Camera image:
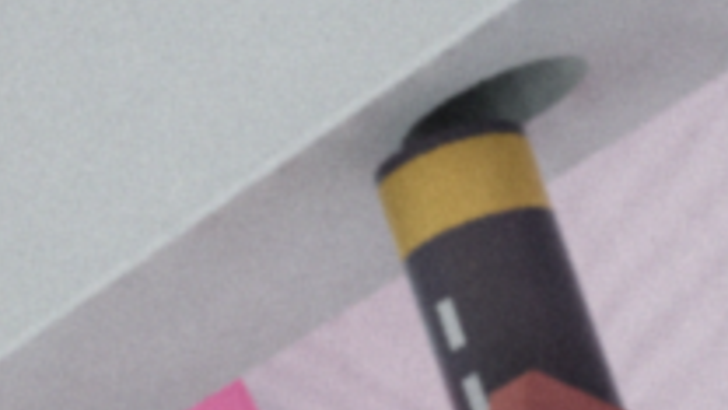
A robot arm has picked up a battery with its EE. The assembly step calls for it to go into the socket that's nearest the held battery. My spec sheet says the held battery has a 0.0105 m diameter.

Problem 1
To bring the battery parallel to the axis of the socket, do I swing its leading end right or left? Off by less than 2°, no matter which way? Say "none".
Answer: left
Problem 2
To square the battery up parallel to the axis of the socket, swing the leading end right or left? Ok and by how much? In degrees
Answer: 5° left
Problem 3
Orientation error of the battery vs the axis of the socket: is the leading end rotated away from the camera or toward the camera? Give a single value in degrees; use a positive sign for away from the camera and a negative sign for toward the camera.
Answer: 4
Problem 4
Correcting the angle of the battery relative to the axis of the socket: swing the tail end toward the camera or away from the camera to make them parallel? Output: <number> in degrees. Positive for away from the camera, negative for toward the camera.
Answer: 4
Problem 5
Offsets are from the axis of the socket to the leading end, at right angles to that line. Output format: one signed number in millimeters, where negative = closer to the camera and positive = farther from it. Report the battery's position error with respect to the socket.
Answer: -3
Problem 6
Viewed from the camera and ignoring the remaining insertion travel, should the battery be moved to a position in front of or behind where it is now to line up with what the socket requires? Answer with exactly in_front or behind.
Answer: behind
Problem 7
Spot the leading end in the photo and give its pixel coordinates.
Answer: [448, 152]
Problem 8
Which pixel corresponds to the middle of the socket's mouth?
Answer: [494, 108]
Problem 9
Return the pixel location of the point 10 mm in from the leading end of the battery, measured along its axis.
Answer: [498, 294]
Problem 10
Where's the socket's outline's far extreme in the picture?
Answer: [504, 133]
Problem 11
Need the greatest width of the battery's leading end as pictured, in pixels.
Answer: 160
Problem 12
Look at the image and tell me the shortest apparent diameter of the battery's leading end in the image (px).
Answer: 53
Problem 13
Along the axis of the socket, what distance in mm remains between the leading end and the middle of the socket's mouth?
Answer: 2 mm
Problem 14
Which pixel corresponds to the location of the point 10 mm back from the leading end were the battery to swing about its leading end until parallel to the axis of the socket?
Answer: [513, 291]
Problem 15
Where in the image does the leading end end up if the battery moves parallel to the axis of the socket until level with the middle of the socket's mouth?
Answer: [434, 121]
